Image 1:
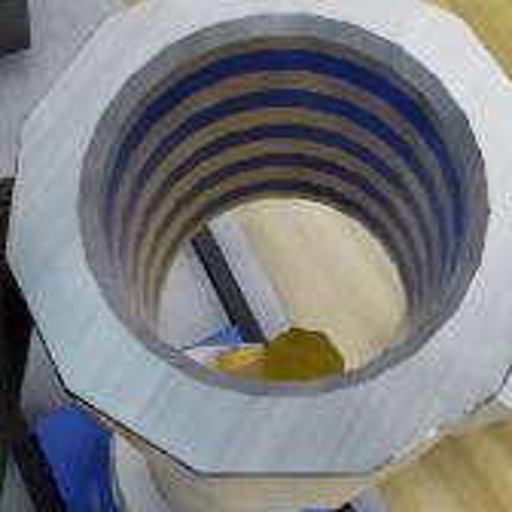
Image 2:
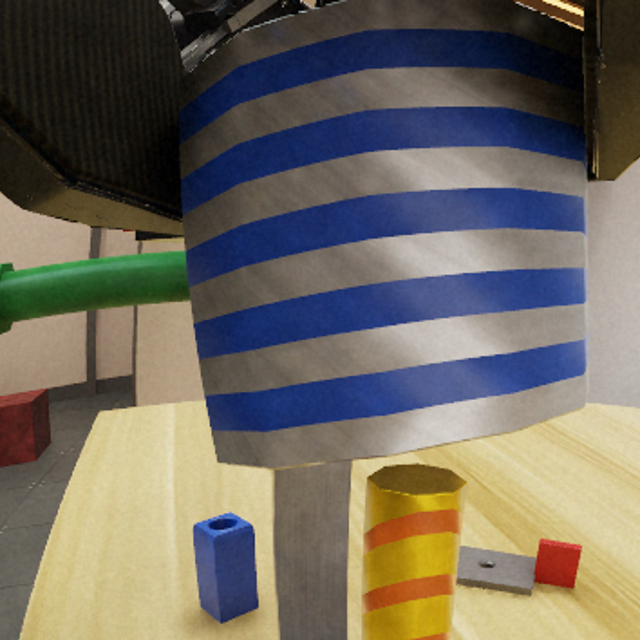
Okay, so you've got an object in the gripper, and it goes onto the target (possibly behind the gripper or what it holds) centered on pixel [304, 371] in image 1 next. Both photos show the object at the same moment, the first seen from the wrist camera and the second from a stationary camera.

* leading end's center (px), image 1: x=283, y=316
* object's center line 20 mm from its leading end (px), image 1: x=283, y=270
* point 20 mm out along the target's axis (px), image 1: x=346, y=335
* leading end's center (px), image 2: x=401, y=410
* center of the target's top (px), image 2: x=417, y=478
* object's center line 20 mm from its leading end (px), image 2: x=388, y=253
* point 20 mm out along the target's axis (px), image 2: x=439, y=311
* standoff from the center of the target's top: 6.7 mm
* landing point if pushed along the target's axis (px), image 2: x=396, y=461
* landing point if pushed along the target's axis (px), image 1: x=272, y=329
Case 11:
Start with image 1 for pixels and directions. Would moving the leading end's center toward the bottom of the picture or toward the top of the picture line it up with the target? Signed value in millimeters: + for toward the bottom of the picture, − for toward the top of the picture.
+5.3
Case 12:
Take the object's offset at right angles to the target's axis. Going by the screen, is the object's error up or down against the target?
The error is up on the screen.
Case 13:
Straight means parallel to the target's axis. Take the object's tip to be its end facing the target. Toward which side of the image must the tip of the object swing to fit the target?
Left
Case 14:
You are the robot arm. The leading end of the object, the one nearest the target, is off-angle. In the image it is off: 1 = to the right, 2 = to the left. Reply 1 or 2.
1
